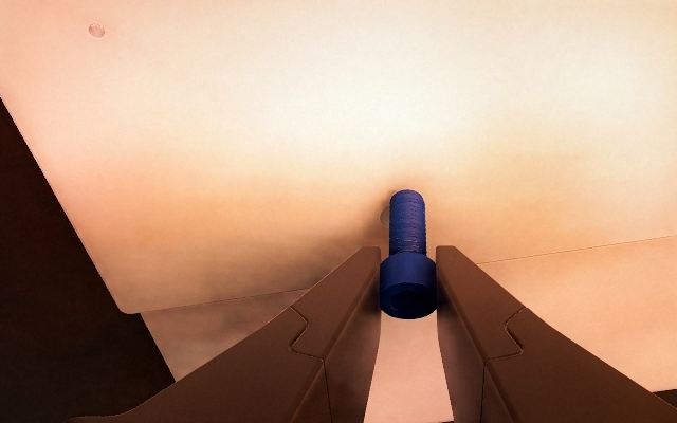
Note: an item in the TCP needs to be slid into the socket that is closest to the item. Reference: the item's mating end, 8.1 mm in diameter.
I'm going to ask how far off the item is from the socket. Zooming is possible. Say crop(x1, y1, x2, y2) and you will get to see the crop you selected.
crop(280, 120, 510, 350)
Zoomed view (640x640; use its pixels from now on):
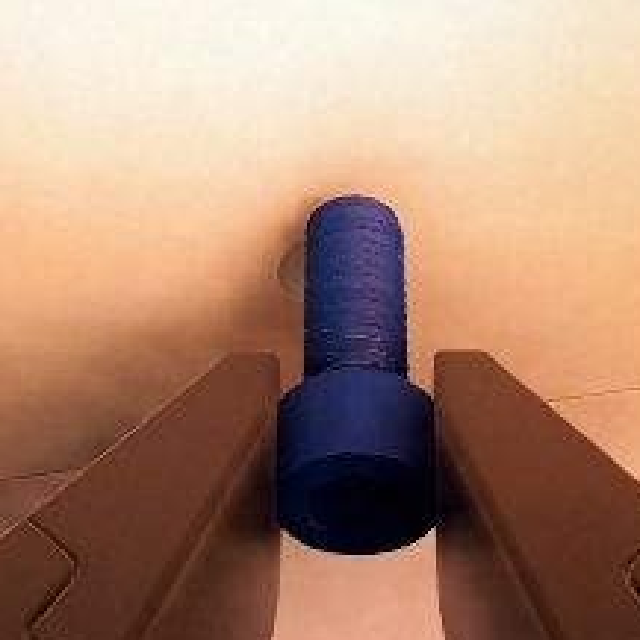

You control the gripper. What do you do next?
Tilt the item's tail end 10° right, pivoting on its leading end. Move the item 2.7 mm left and 6.7 mm farther from the camera. Then push it straight in.

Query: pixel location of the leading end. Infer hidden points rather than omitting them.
(354, 229)

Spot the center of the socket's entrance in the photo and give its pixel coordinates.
(330, 269)

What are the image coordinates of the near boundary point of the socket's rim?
(321, 233)

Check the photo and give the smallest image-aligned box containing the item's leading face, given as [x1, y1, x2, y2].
[304, 194, 404, 264]

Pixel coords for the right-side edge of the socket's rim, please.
(381, 256)

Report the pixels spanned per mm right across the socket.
11.6

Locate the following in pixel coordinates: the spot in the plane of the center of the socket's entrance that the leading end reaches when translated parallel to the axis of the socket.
(348, 208)

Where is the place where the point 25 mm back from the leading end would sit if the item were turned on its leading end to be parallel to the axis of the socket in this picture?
(413, 462)
